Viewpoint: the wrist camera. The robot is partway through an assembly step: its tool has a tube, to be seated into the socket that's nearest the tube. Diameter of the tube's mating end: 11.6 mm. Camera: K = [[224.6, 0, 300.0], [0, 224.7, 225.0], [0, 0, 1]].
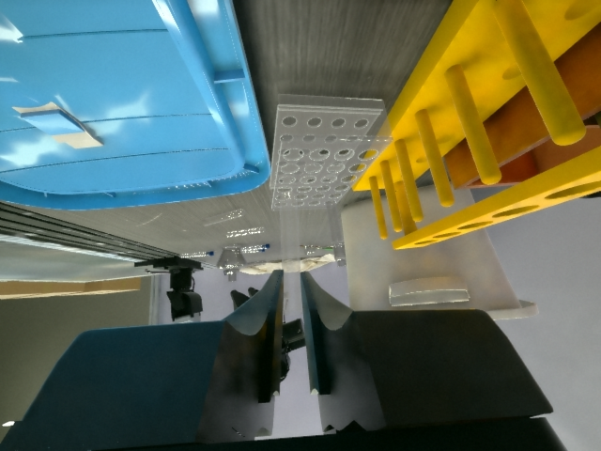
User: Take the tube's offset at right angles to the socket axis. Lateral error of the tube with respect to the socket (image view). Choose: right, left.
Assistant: Left
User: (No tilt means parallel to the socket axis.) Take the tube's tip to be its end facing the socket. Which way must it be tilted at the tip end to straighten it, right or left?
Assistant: left
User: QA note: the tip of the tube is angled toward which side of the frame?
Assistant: Right
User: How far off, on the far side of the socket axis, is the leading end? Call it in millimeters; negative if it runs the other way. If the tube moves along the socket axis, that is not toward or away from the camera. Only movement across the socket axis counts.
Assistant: 0.2
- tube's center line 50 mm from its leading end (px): [291, 267]
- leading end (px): [288, 190]
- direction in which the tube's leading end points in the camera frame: [-0.04, -0.99, 0.09]
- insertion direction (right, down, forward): [-0.11, -0.96, 0.26]
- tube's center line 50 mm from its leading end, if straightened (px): [296, 267]
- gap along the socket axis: 25.9 mm
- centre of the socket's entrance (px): [293, 155]
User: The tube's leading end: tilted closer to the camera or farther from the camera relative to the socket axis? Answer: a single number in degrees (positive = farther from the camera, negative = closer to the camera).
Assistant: -10
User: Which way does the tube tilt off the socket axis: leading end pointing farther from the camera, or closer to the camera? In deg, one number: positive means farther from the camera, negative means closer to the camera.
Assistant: -10
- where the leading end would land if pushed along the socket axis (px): [284, 156]
